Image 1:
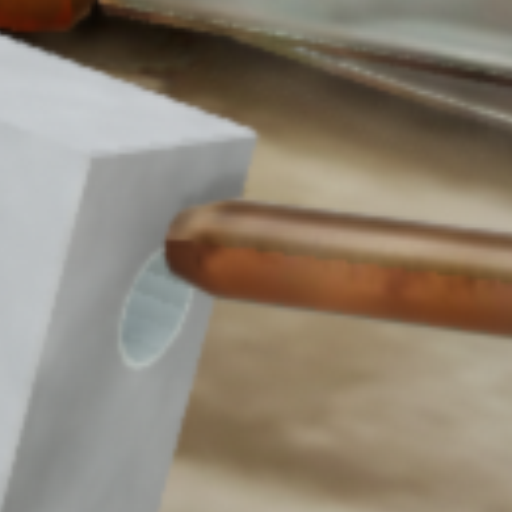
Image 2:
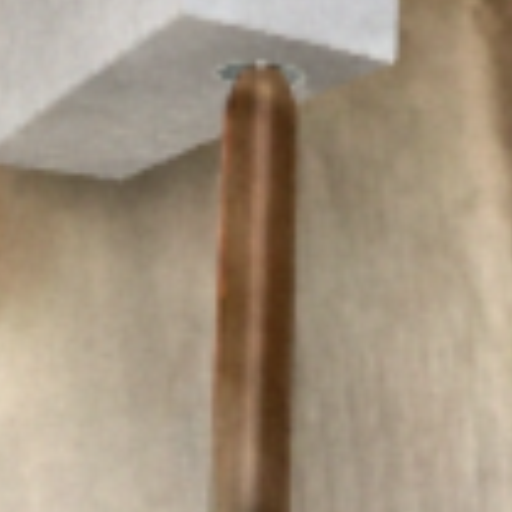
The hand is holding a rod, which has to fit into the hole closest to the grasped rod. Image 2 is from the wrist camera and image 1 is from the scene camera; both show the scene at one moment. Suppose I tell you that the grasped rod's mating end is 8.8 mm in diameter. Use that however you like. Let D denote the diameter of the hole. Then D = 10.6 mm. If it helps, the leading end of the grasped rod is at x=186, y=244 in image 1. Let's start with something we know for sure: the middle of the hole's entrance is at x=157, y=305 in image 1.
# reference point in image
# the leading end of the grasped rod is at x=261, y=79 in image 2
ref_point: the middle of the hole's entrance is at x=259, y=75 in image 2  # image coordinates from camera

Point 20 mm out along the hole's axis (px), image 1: x=352, y=382
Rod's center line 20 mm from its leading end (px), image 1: x=380, y=269
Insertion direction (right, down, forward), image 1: [-0.89, -0.32, 0.32]
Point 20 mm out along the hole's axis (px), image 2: x=252, y=228
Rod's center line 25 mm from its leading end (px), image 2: x=256, y=270
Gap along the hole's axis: 3.0 mm
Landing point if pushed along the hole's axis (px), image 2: x=262, y=56
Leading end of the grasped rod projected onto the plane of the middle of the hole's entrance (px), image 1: x=156, y=232
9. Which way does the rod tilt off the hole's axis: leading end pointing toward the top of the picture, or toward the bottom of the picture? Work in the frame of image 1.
Down
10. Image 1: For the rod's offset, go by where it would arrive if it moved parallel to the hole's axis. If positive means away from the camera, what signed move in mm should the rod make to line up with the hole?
+5.2 mm
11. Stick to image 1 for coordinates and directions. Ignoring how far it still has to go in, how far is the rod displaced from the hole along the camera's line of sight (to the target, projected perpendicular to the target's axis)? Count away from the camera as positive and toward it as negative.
-5.2 mm
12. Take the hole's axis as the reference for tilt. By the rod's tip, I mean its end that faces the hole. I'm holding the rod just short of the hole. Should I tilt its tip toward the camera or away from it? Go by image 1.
Toward the camera.
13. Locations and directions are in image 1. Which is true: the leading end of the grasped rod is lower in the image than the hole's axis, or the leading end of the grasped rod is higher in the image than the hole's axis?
Higher
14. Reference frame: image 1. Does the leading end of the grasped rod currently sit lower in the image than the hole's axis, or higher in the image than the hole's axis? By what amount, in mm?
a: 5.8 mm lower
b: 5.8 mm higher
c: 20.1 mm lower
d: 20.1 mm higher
b
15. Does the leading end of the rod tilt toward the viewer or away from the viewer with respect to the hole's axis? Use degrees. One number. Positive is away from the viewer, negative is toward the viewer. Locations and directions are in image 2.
+15
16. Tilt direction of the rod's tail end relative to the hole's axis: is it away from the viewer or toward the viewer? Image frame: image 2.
Toward
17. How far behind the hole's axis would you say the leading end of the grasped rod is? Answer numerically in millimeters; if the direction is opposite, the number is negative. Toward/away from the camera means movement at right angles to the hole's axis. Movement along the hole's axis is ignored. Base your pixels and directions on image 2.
-7.8
